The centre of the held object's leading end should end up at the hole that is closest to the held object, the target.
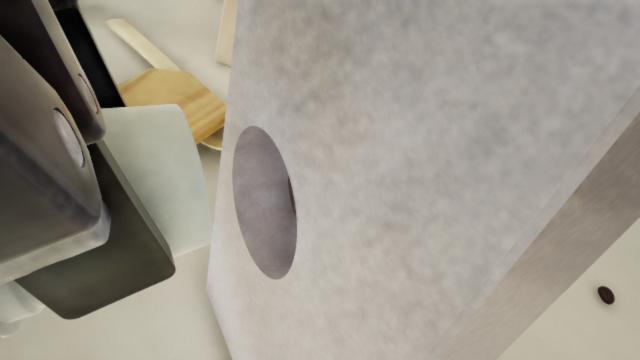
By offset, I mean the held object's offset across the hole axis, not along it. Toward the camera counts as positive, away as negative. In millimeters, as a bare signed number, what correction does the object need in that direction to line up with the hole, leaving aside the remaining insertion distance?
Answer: 5.9

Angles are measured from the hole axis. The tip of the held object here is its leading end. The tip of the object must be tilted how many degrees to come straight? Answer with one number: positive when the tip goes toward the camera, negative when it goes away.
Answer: -5°

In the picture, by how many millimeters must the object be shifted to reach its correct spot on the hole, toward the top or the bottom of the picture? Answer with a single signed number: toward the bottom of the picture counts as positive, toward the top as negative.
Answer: +10.2 mm

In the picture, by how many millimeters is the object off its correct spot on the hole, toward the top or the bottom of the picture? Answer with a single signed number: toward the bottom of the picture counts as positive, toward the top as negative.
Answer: -10.2 mm

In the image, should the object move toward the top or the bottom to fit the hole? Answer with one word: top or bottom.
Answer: bottom

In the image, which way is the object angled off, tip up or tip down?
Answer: Tip up
